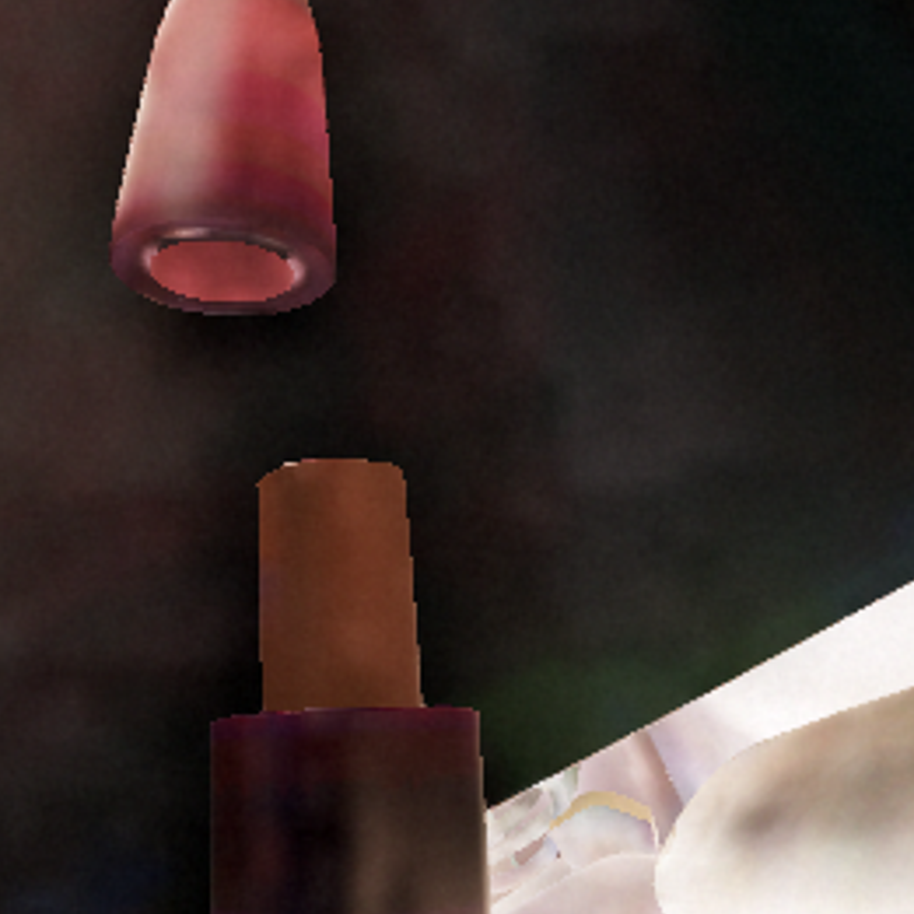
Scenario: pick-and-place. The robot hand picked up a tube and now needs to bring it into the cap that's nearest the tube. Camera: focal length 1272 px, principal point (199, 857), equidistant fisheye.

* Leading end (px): (330, 473)
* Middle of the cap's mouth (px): (221, 272)
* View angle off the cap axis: 63°
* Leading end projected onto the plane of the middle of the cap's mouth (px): (340, 273)

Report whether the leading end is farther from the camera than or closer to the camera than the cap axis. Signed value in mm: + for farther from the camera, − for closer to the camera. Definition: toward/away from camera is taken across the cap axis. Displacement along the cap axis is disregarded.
-1.3

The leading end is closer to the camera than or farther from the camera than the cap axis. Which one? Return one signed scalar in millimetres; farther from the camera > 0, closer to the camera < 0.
-1.3

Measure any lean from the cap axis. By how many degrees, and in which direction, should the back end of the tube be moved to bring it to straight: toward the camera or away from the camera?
5°, toward the camera

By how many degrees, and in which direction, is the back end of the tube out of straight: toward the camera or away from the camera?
5°, away from the camera
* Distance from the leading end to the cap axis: 9.9 mm
